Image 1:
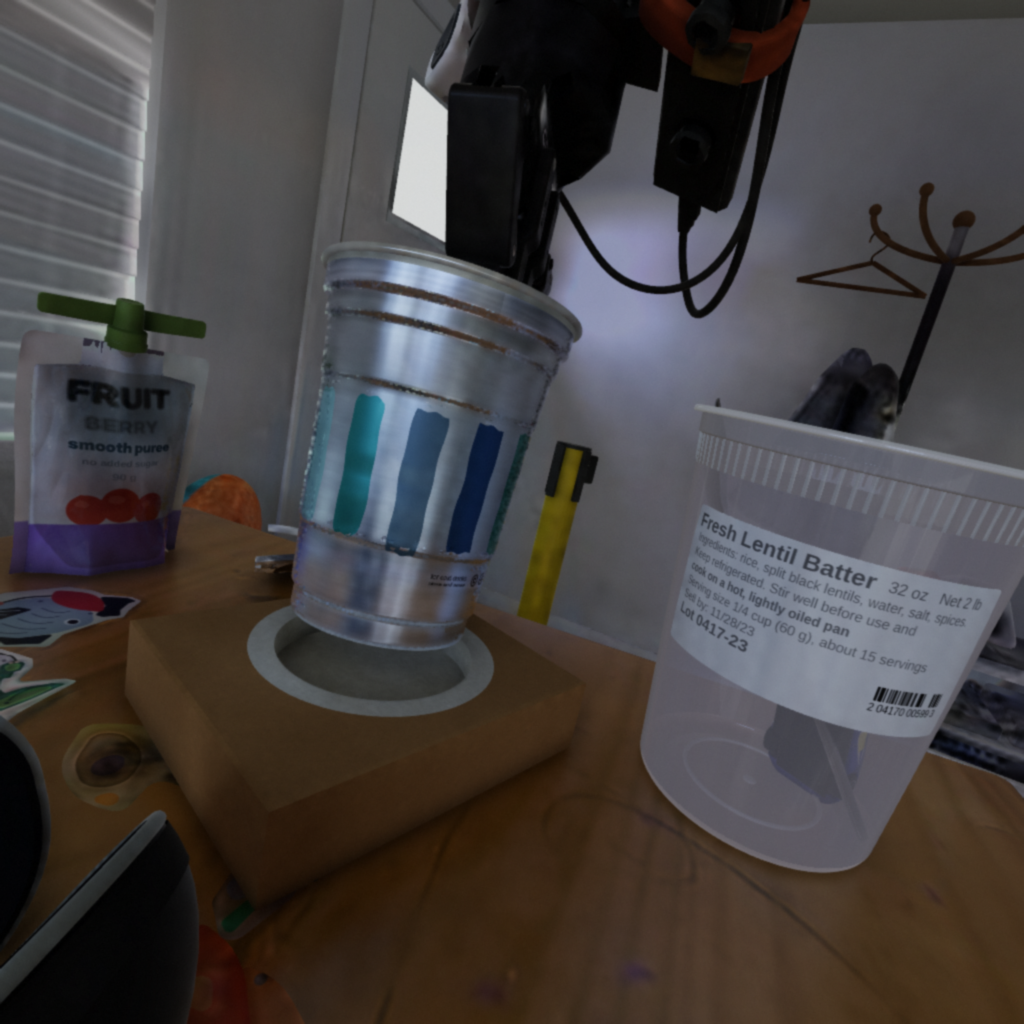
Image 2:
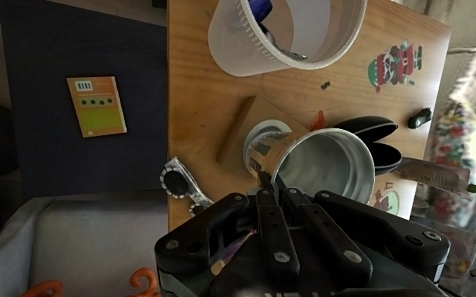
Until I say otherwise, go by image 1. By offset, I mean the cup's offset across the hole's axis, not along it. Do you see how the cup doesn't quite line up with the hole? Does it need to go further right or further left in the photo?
It needs to go further right.
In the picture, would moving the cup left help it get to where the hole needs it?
No
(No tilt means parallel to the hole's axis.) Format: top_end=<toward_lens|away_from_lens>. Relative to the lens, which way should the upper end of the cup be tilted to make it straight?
top_end=toward_lens
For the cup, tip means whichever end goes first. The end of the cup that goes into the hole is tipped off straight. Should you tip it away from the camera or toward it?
away
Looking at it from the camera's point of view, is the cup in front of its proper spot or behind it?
behind
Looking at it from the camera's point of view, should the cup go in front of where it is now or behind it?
front
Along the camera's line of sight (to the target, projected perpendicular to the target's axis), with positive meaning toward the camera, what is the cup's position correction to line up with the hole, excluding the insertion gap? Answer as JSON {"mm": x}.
{"mm": 9.8}
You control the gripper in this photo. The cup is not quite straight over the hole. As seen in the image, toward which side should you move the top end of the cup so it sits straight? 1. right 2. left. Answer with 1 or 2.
2
